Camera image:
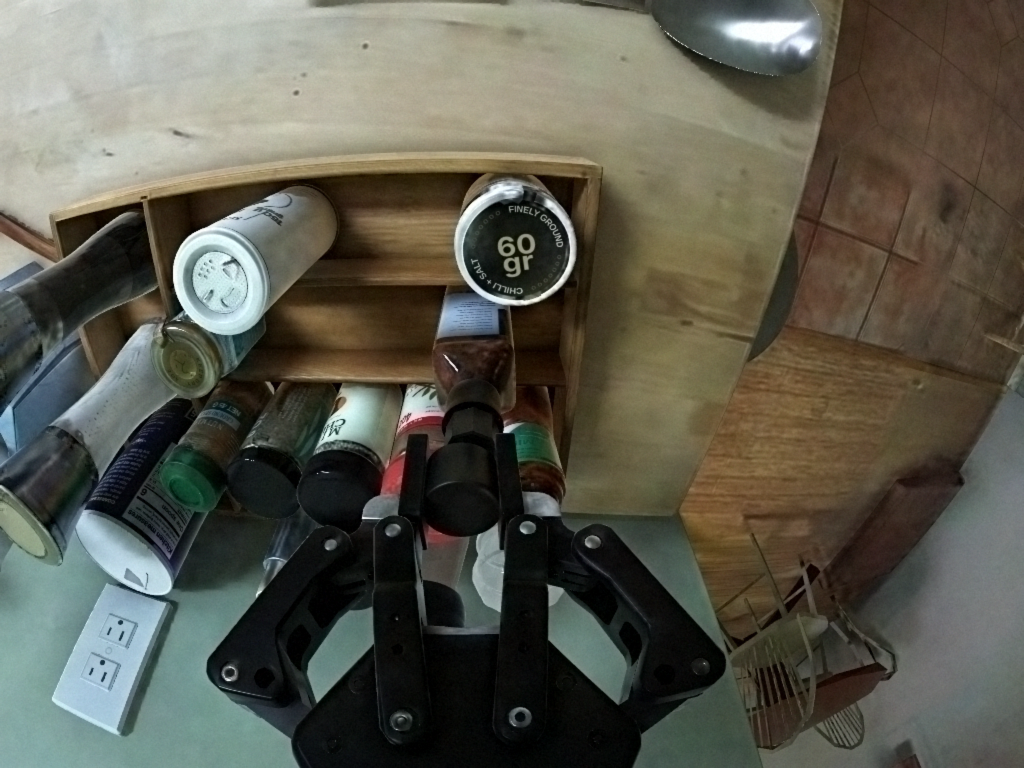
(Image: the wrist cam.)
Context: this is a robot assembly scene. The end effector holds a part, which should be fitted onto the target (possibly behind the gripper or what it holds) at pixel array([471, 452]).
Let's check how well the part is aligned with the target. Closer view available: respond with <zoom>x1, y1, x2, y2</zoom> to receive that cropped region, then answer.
<zoom>360, 370, 520, 530</zoom>
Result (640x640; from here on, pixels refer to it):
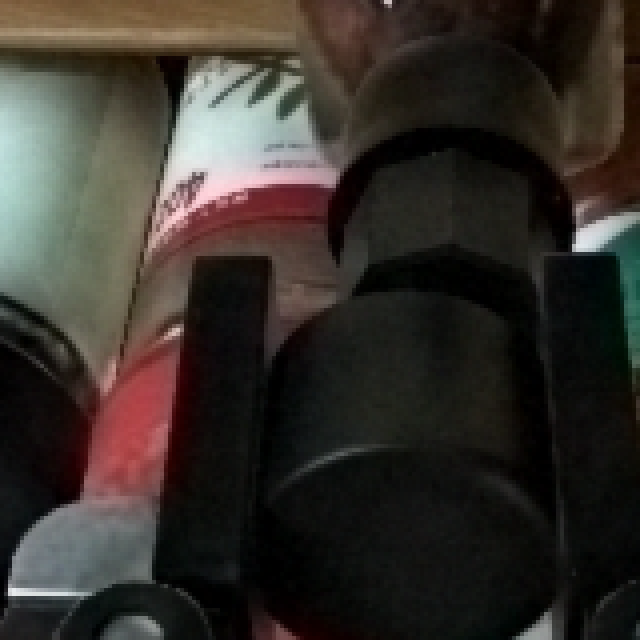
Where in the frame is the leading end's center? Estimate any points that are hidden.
(407, 404)
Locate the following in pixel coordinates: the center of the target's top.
(444, 331)
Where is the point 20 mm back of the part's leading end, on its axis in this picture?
(407, 563)
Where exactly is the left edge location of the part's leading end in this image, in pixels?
(261, 399)
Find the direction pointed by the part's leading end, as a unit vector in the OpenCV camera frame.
[-0.08, -0.51, 0.86]
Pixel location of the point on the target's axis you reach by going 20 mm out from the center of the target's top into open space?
(439, 475)
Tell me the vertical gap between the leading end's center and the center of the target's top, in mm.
15.0 mm
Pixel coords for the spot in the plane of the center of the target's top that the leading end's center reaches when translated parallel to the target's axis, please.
(413, 298)
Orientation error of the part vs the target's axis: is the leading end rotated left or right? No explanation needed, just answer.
left
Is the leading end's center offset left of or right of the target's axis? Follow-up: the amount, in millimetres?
left, 3.1 mm
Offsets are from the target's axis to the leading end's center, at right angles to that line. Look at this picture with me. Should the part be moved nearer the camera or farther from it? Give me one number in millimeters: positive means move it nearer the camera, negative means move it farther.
-3.9 mm
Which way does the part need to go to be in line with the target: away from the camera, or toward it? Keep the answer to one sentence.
It needs to go away from the camera.
